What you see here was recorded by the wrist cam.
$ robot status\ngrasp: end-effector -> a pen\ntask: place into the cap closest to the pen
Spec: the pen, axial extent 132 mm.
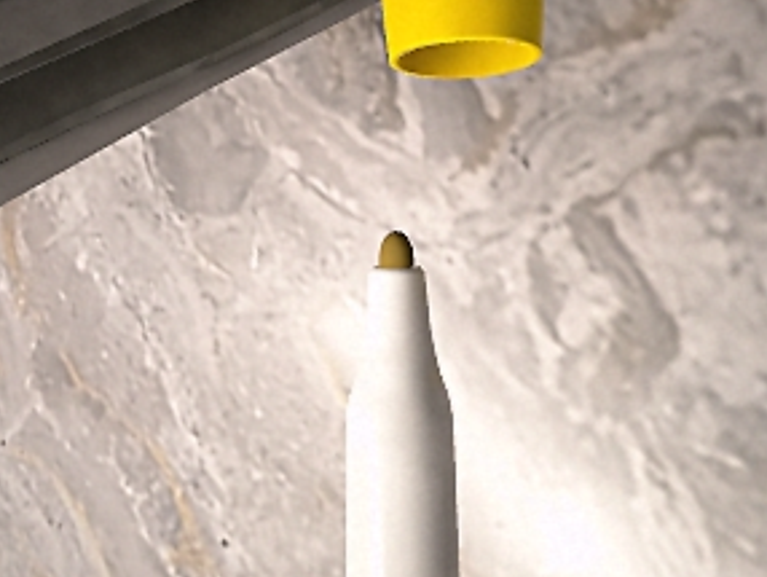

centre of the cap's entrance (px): (466, 59)
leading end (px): (395, 230)
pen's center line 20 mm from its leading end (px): (401, 500)
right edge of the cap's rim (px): (534, 56)
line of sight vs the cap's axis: 75 degrees
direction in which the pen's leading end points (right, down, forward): [-0.02, -1.00, -0.10]
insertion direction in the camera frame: [-0.04, -0.99, 0.10]
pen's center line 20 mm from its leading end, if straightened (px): (406, 512)
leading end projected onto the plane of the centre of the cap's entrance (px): (390, 73)

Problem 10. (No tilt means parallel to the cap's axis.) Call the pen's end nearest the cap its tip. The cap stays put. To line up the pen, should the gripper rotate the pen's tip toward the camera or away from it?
Rotate the tip 11° away from the camera.

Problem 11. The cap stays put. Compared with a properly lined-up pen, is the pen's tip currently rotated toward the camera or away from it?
The tip is rotated 11° toward the camera.

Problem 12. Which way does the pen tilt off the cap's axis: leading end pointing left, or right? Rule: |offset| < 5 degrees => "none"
none

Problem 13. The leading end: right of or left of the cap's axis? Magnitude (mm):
left, 5 mm

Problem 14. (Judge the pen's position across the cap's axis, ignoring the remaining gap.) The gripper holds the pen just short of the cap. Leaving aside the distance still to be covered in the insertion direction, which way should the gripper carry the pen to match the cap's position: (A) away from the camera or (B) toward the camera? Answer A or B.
B

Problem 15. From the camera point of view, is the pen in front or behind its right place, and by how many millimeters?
Behind, 3 mm
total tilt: 11 degrees
